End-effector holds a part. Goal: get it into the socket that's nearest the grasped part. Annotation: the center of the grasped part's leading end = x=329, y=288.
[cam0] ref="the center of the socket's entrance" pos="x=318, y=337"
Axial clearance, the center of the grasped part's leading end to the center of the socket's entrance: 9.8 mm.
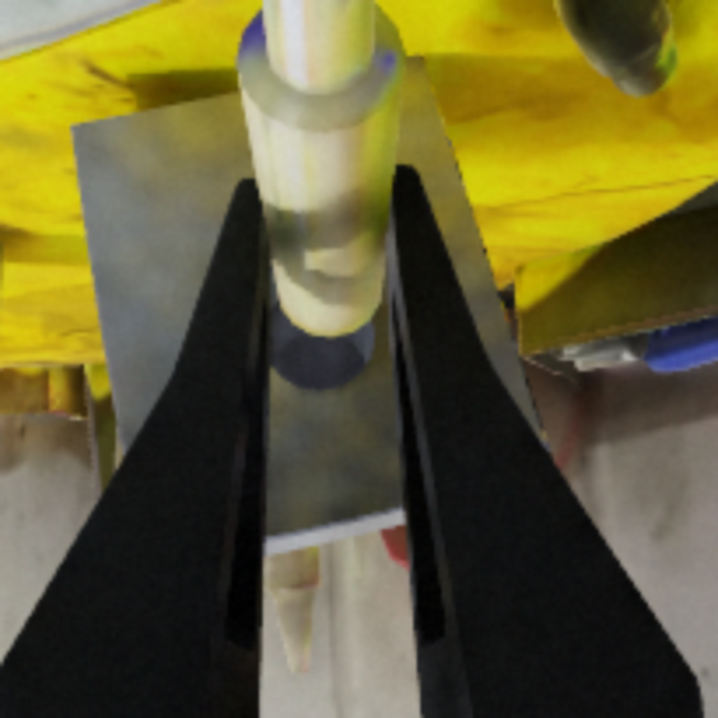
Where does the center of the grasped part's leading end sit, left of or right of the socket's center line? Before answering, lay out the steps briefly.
Leading end at x=329, y=288, socket at x=318, y=337
Gap along the axis ≈ 9.8 mm
Pushed straight in, it lands at x=329, y=304
Its miss has a component of 11.3 px right
Scale that way ≈ 5.78 px/mm
Offset = 11.3 / 5.78 = 2.0 mm
So: Right
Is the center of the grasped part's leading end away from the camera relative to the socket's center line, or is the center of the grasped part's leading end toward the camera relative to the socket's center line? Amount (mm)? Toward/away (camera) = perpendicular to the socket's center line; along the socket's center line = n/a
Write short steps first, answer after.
Leading end at x=329, y=288, socket at x=318, y=337
Gap along the axis ≈ 9.8 mm
Pushed straight in, it lands at x=329, y=304
Its miss has a component of 32.3 px away from the camera
Scale that way ≈ 5.47 px/mm
Offset = 32.3 / 5.47 = 5.9 mm
So: Away, 5.9 mm
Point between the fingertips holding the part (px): x=326, y=191
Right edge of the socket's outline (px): x=375, y=336
